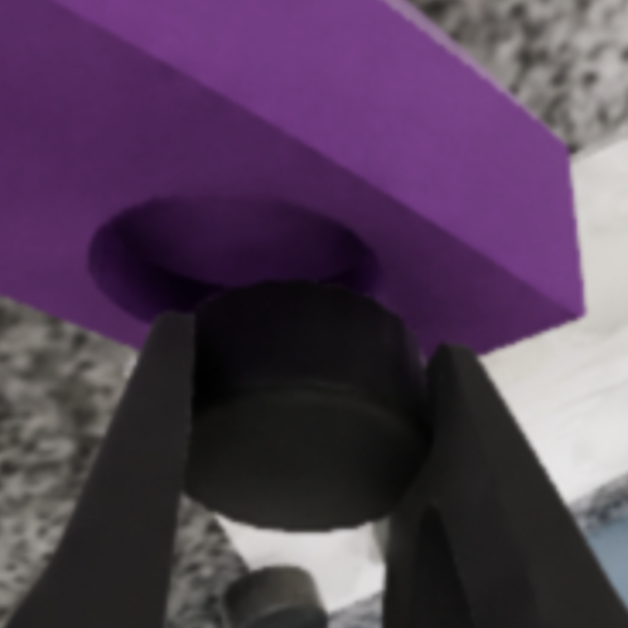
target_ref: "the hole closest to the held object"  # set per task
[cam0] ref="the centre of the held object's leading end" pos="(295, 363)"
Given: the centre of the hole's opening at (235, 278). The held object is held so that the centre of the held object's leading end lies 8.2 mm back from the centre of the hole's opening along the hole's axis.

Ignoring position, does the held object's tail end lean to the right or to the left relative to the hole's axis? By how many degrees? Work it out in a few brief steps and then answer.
Leading end at (295, 363)
10 mm back along its center line: (295, 444)
If it were straight, that would be at (290, 454)
The difference has a component of 3.7 px to the right
At about 10.2 px/mm, that's 3.7 / 10.2 = 0.4 mm
Its tail end leans asin(0.4 / 10) = 2° that way, so its leading end points to the left
Final answer: Right, 2°
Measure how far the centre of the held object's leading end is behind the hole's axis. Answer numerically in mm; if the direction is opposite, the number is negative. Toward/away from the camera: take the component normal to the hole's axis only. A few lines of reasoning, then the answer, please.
Leading end at (295, 363), hole at (235, 278)
Gap along the axis ≈ 8.2 mm
Pushed straight in, it lands at (299, 295)
Its miss has a component of 11.9 px away from the viewer
Scale that way ≈ 4.79 px/mm
Offset = 11.9 / 4.79 = 2.5 mm
Final answer: 2.5
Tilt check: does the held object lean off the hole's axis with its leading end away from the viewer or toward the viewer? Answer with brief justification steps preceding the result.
If it were straight, the held object would be seen about 64° from end-on
It's seen about 51° from end-on
Its tail end leans 64 - 51 = 13° toward the viewer, so its leading end points away from the viewer
Final answer: Away
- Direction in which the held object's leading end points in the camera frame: [0.01, -0.81, 0.58]
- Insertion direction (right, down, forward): [0.05, -0.92, 0.38]
